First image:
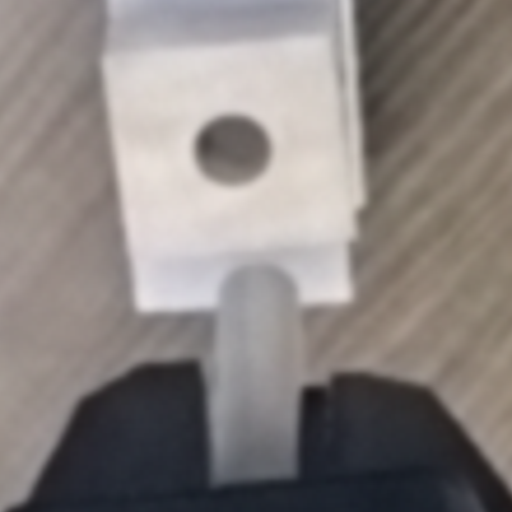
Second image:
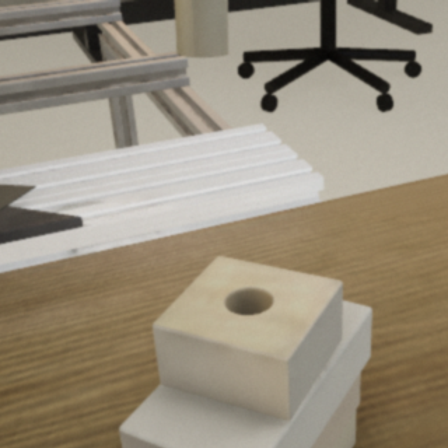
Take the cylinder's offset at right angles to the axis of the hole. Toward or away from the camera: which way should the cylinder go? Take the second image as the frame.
Away from the camera
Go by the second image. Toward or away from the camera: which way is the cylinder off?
Toward the camera
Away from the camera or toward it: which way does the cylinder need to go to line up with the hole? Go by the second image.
away
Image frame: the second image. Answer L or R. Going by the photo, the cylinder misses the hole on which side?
L
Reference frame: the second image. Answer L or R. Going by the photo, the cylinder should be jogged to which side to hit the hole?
R
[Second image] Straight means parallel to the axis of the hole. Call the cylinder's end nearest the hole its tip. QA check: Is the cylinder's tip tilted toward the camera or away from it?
The tip is tilted 7° toward the camera.
